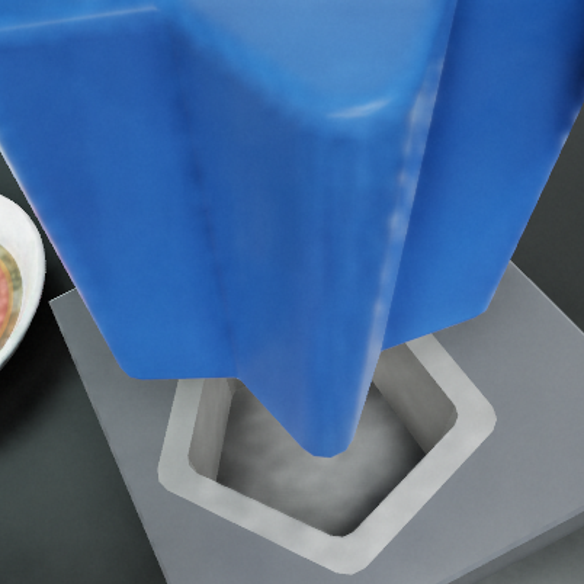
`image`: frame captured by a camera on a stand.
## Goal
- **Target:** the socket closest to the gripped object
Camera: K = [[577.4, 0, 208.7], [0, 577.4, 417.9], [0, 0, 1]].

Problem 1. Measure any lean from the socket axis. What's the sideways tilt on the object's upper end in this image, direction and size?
Right, 2°
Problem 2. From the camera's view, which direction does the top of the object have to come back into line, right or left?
Left
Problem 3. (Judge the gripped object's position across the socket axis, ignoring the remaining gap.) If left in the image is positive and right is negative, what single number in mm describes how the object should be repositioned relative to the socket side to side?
-2.0 mm
